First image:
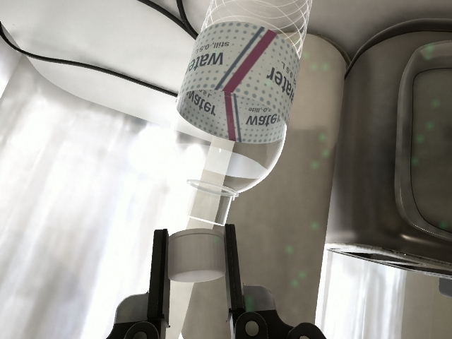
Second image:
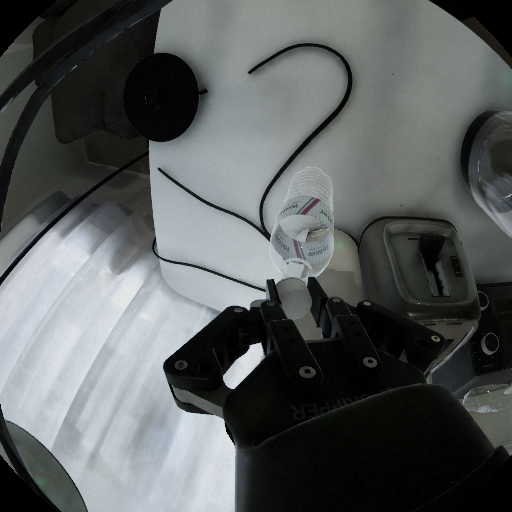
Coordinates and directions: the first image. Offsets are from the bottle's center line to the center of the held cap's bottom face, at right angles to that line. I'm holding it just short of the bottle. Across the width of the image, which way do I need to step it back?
To the right.

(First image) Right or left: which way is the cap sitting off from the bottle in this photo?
left

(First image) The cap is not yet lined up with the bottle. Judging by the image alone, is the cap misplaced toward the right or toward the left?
Toward the left

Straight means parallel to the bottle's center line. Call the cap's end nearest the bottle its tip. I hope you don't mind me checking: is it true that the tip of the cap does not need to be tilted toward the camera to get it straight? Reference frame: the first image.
No

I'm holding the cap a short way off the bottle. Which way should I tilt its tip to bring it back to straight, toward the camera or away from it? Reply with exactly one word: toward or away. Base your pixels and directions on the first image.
toward

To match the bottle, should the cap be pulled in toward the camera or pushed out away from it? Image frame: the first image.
Pushed out

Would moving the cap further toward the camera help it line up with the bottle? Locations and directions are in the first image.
No

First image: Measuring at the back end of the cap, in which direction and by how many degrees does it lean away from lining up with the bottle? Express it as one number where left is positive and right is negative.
-16.5°

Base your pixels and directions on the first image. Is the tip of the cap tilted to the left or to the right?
The tip is tilted to the left.

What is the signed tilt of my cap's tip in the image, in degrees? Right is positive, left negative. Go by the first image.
-16.5°
